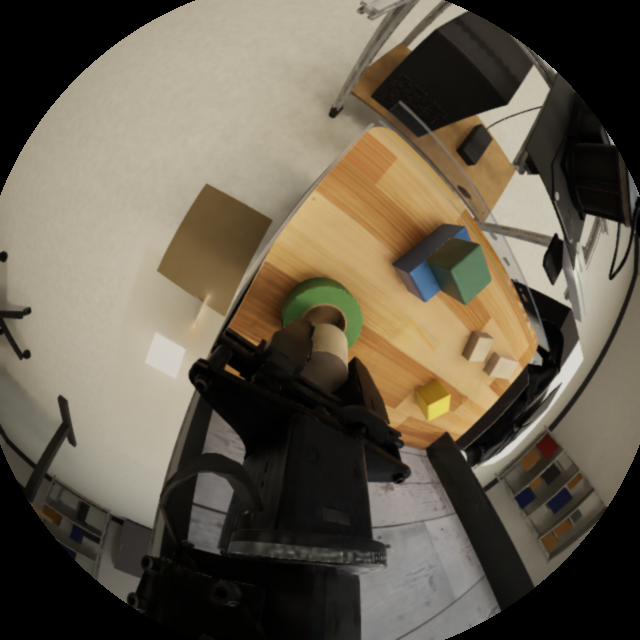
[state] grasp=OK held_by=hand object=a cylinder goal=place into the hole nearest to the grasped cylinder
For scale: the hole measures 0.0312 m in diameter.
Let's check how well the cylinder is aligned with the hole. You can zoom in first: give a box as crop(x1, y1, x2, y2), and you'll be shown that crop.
crop(260, 290, 370, 400)
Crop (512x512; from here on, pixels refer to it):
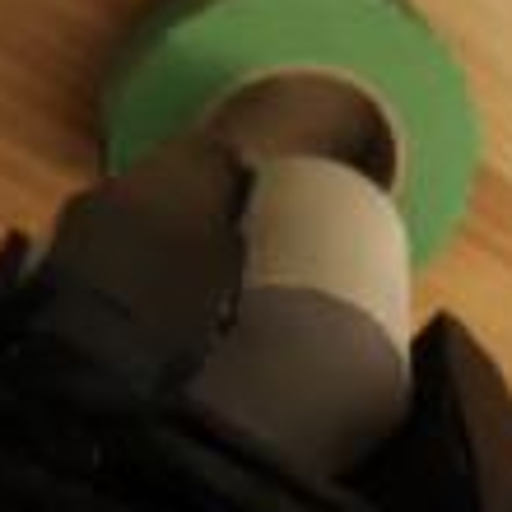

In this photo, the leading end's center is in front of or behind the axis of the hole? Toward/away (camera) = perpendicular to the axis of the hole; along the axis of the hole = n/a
Behind

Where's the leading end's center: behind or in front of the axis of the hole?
Behind

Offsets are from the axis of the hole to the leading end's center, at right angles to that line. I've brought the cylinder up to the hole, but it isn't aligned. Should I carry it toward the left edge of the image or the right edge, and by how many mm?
The right edge, 3.1 mm

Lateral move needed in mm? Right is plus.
3.1 mm

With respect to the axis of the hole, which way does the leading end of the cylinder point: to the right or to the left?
Right

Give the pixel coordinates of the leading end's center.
(299, 250)

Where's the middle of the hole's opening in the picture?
(294, 168)

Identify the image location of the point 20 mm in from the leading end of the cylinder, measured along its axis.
(287, 337)

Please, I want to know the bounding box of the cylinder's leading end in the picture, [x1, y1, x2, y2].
[193, 154, 406, 337]

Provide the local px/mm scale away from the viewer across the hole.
5.9

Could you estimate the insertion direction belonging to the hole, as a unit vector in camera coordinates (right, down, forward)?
[-0.14, -0.42, 0.89]

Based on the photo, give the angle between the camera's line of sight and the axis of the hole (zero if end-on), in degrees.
28

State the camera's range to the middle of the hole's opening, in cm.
16.5 cm

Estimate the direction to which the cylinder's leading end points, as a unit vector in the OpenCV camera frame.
[0.08, -0.44, 0.90]

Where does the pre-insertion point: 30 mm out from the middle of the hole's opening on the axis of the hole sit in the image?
(332, 274)

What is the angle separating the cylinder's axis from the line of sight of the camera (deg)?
32

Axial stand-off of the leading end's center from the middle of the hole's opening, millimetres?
18.0 mm

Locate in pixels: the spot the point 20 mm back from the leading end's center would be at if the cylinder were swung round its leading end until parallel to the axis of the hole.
(325, 334)

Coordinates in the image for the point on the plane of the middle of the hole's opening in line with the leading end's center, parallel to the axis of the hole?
(280, 189)
